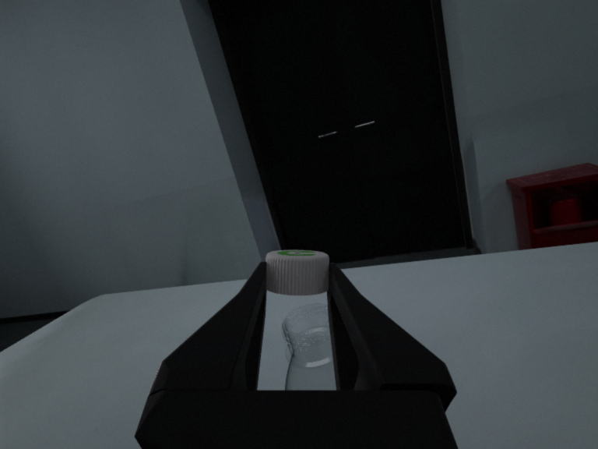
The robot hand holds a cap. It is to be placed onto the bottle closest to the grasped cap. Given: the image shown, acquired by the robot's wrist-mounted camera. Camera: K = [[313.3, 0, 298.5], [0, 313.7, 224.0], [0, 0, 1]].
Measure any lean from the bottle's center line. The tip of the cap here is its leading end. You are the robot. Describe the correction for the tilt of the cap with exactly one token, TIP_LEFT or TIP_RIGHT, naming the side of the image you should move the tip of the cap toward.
TIP_RIGHT
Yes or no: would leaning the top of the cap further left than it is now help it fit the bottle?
yes
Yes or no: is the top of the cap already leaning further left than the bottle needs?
no
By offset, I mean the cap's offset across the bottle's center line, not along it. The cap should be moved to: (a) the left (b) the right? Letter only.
b
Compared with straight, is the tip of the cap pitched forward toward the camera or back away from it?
The tip is pitched forward toward the camera.
